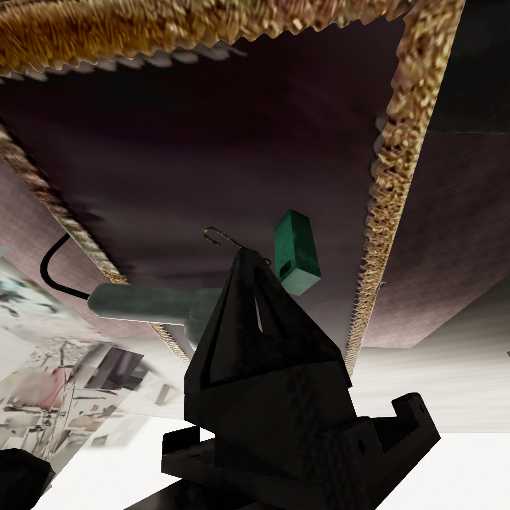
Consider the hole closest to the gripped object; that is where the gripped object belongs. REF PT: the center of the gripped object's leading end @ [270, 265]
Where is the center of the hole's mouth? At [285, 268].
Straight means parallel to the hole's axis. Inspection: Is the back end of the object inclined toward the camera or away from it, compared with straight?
The back end is inclined 3° toward the camera.

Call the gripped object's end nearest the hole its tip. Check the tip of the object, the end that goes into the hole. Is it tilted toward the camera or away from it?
Away from it

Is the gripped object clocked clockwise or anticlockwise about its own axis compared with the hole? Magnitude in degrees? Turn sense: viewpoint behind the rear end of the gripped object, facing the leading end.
Can't tell exactly from this view: somewhere between 13° clockwise and 26° anticlockwise. A closer look or another angle would help.

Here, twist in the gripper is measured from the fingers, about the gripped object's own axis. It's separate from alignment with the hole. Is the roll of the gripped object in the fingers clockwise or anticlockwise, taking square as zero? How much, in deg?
Unclear from this view: somewhere between 17° clockwise and 22° anticlockwise. I'd look again from closer, or from another side.

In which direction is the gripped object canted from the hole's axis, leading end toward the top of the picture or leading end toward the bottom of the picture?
Down

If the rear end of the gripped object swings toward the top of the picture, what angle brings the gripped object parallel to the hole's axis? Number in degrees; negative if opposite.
-10
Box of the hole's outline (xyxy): [279, 260, 290, 277]
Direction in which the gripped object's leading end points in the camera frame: [0.80, 0.50, 0.35]
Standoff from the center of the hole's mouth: 10.5 mm
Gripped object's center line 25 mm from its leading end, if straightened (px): [237, 252]
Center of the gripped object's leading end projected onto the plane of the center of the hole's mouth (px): [283, 270]
